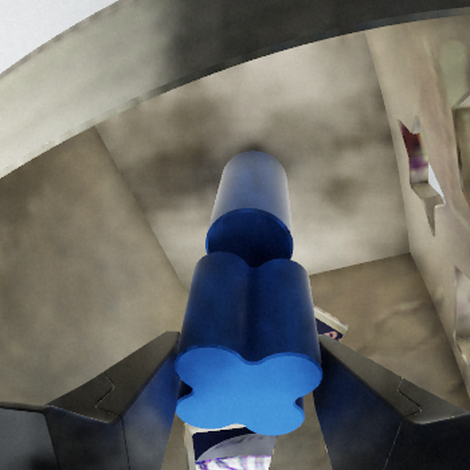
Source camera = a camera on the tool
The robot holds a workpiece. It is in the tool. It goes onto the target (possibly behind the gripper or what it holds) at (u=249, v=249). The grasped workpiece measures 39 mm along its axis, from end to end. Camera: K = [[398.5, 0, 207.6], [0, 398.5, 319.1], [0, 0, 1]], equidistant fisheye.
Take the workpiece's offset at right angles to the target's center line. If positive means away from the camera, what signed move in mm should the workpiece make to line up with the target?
-14 mm
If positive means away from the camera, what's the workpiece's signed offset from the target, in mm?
+14 mm
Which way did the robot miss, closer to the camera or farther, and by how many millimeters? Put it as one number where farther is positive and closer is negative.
+14 mm
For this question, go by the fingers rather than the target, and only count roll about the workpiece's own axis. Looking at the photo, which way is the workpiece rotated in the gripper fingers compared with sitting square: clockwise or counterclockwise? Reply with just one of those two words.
clockwise
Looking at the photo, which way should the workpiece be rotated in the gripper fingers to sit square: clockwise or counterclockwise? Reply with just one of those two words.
counterclockwise
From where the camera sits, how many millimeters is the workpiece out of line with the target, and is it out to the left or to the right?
1 mm, to the right
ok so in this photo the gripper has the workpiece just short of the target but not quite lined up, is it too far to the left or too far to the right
too far to the right
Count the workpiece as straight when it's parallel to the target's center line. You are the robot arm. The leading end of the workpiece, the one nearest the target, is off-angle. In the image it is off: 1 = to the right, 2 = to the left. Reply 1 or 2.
2
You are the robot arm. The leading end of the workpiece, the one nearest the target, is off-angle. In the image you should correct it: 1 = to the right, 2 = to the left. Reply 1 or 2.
1
